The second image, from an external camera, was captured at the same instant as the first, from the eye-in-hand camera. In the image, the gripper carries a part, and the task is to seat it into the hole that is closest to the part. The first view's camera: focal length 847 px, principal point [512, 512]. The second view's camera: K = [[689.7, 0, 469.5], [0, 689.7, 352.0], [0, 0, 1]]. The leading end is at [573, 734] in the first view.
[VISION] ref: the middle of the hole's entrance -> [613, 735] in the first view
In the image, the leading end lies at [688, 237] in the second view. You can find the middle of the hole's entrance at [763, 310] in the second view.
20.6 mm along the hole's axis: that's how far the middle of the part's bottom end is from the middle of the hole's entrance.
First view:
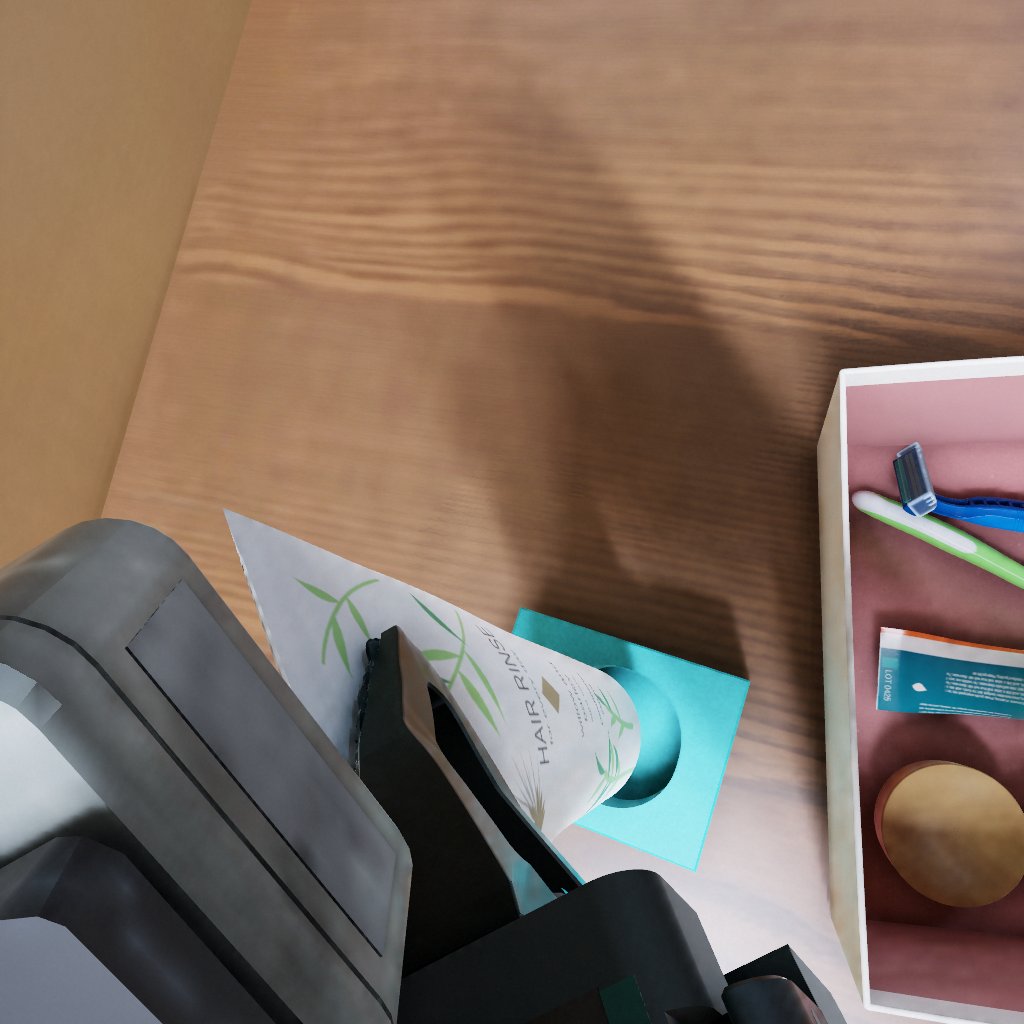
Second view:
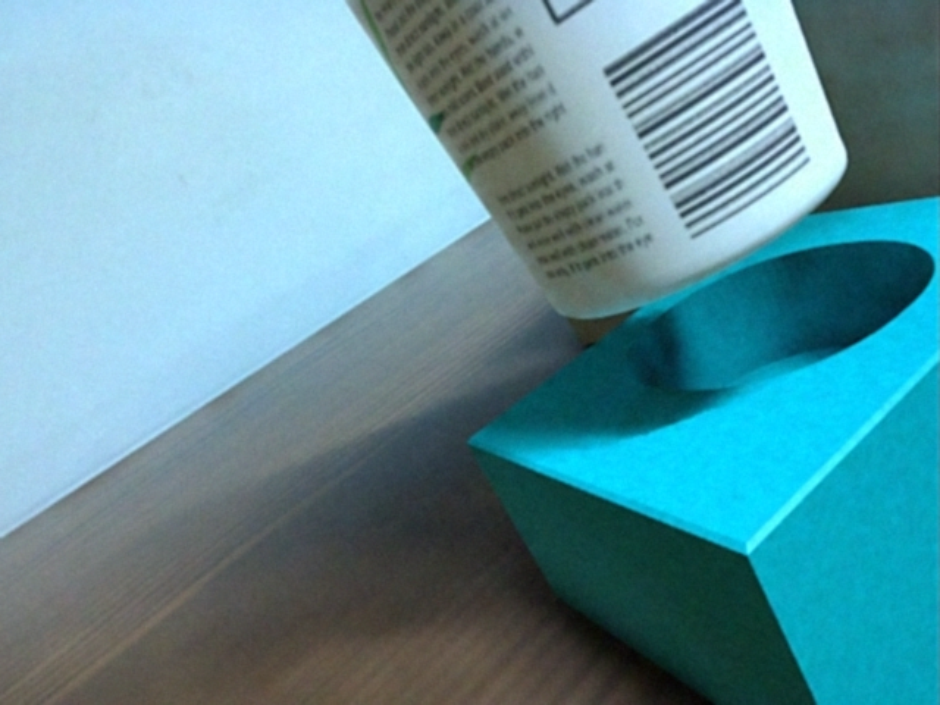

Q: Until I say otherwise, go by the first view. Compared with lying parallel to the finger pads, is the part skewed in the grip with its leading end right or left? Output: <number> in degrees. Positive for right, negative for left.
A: 1

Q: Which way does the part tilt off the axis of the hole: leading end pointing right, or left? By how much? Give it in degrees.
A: right, 2°

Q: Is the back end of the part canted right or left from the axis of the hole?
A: left

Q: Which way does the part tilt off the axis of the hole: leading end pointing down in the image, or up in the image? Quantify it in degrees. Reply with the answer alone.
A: down, 4°

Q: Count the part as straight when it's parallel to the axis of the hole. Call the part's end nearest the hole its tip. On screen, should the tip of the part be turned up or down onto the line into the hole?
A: up

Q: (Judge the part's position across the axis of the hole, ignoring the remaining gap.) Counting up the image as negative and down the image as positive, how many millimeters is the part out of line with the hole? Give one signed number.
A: -1.2 mm

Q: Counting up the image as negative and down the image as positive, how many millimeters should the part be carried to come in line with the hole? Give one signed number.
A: +1.2 mm

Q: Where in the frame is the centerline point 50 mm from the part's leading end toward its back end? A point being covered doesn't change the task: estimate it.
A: [535, 731]

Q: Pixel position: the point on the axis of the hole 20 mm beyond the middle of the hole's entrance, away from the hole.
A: [605, 738]

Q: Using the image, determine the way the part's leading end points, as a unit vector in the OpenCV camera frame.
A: [0.29, 0.26, 0.92]

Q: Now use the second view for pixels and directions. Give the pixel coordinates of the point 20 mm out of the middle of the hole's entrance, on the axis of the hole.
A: [722, 210]

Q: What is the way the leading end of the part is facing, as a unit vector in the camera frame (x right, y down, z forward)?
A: [0.53, 0.81, 0.25]

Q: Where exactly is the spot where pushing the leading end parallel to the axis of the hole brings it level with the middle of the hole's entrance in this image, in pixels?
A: [735, 344]

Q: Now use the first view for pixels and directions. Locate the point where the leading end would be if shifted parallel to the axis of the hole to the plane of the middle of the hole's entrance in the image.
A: [583, 731]
